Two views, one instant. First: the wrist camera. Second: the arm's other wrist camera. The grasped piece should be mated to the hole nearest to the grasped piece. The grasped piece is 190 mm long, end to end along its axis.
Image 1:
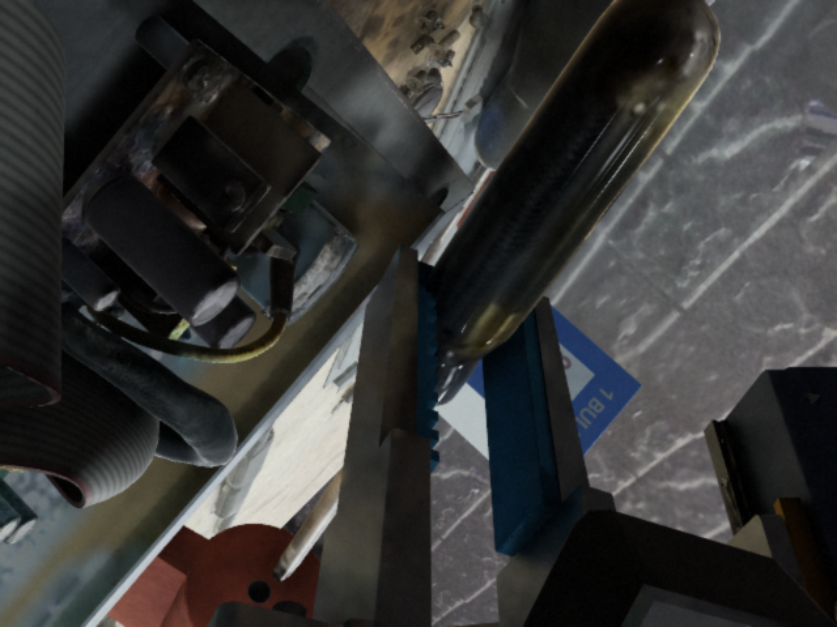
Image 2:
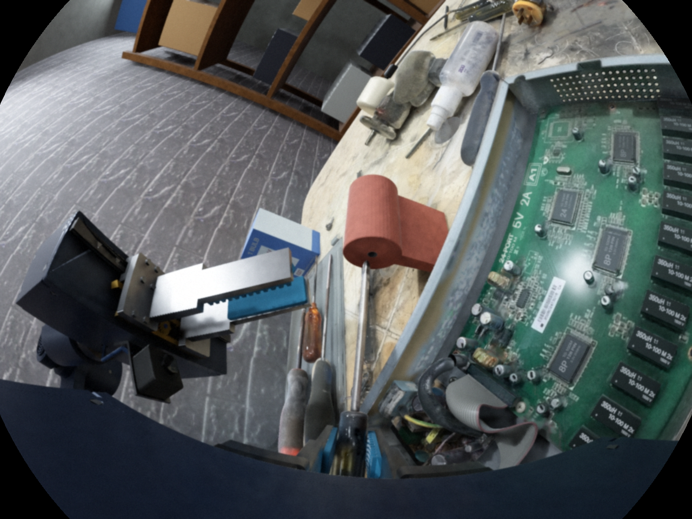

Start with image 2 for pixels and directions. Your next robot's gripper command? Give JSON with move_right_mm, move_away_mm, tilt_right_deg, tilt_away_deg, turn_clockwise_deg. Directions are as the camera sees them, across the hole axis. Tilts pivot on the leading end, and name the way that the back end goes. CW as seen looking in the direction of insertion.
{"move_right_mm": 3.7, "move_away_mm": -3.1, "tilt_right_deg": 2, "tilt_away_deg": -4, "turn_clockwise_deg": 0}
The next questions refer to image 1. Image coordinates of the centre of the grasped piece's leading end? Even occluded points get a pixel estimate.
(276, 579)
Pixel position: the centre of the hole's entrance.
(259, 591)
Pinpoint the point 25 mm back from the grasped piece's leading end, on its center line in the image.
(305, 539)
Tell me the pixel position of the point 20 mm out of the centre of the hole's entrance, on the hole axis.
(278, 564)
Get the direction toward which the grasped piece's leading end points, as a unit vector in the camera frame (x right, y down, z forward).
[-0.40, 0.61, 0.68]
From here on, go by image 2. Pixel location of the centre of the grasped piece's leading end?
(366, 260)
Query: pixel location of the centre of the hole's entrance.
(372, 254)
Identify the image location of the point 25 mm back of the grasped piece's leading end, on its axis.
(364, 294)
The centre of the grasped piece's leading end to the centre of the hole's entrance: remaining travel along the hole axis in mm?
3.0 mm
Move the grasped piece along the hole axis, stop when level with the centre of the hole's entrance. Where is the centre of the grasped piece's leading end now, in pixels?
(366, 256)
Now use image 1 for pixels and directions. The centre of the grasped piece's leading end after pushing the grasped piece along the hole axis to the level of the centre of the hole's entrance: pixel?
(274, 583)
